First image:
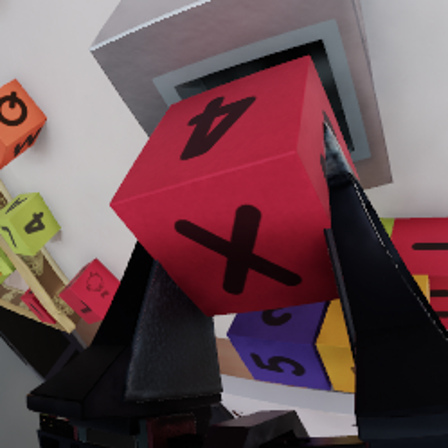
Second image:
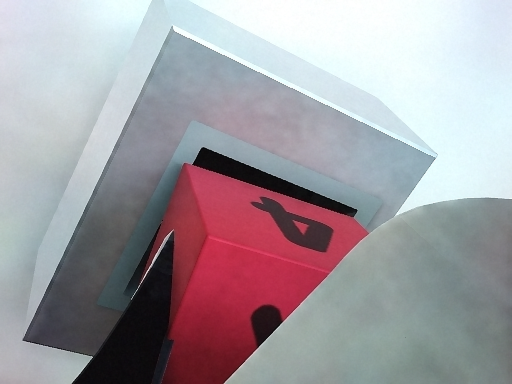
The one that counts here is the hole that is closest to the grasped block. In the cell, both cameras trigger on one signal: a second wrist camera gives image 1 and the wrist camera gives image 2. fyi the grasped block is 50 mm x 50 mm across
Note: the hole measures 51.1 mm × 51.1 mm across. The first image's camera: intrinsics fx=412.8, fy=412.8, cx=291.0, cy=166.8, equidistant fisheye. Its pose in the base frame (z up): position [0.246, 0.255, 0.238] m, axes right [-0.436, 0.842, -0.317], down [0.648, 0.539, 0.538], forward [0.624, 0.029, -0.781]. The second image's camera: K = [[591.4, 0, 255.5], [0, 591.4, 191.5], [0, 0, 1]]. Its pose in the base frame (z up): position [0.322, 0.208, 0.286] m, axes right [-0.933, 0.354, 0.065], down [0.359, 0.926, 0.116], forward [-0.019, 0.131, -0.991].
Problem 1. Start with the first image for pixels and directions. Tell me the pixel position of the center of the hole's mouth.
(270,120)
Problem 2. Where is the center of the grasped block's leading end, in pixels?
(267,142)
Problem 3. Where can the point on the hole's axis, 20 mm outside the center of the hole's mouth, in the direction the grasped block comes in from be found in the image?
(272,160)
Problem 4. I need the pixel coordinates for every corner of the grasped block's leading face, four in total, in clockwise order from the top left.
(170,104), (309,53), (359,178), (235,209)
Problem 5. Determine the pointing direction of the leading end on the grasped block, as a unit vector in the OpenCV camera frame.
[0.09, -0.61, 0.79]
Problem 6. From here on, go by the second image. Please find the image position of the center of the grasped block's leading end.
(239,273)
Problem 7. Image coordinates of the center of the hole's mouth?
(241,252)
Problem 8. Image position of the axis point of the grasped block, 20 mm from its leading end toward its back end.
(253,308)
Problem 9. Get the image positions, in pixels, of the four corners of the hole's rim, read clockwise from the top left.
(202,146), (358,210), (272,336), (122,294)
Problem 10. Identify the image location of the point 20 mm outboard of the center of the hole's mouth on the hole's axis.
(255,296)
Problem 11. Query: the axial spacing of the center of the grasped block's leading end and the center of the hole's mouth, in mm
9.4
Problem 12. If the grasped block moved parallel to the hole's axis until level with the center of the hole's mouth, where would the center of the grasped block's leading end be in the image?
(233,253)
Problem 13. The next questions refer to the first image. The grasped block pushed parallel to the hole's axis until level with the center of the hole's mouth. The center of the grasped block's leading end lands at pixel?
(266,124)
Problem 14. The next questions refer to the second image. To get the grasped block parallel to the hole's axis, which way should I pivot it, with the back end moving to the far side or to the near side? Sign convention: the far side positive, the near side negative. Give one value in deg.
+12.0
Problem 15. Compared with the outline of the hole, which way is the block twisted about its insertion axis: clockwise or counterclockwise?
It's twisted counterclockwise.
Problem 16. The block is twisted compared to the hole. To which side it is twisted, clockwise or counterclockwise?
Counterclockwise
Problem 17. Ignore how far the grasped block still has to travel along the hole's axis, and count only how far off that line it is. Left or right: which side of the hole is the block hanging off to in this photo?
left
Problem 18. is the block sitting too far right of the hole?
no
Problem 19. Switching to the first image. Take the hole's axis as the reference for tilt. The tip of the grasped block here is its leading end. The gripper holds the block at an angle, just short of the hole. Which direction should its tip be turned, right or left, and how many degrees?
Left, 9.1 degrees
